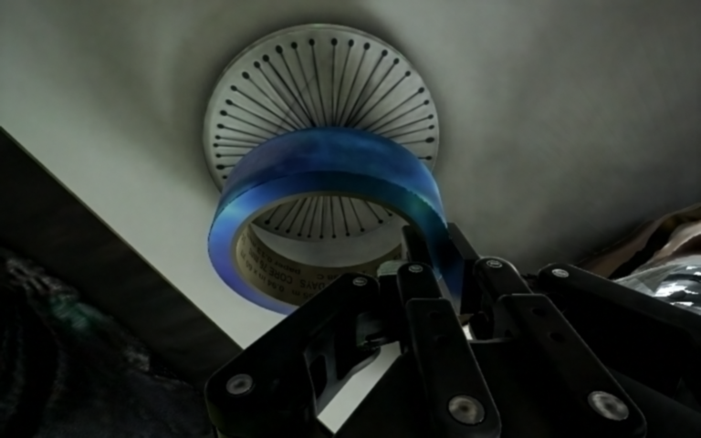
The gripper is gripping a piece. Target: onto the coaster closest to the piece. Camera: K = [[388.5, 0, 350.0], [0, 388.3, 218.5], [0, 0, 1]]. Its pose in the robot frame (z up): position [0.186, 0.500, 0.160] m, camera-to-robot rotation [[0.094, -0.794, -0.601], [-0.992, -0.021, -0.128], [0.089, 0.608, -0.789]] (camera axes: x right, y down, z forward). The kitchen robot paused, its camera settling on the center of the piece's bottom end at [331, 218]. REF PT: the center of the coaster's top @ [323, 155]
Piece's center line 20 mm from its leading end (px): [330, 253]
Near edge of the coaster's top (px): [313, 26]
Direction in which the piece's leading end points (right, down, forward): [-0.01, -0.73, 0.68]
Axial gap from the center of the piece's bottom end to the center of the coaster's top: 14 mm
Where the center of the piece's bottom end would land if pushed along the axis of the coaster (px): [330, 200]
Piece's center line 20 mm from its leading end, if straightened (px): [334, 247]
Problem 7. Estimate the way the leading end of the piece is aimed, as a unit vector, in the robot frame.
[0.17, -0.06, -0.98]
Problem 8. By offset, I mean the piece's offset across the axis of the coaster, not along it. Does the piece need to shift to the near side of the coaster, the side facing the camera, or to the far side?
near
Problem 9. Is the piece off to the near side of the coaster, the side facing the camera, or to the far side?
far
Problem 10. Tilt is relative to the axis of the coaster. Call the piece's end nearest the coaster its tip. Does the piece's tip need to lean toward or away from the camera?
It needs to lean away from the camera.
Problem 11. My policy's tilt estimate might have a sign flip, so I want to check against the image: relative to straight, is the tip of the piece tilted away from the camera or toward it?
The tip is tilted toward the camera.
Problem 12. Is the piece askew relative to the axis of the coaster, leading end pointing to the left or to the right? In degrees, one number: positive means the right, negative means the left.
+5
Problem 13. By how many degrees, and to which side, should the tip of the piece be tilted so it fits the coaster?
5° to the left
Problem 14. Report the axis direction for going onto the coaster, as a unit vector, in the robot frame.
[0.00, 0.00, -1.00]
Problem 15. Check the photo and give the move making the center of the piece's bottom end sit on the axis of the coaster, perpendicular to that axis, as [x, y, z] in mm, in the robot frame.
[24.1, 4.2, 0.0]
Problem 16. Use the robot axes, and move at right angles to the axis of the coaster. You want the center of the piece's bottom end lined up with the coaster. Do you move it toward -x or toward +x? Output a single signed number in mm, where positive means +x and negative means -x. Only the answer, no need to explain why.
+24
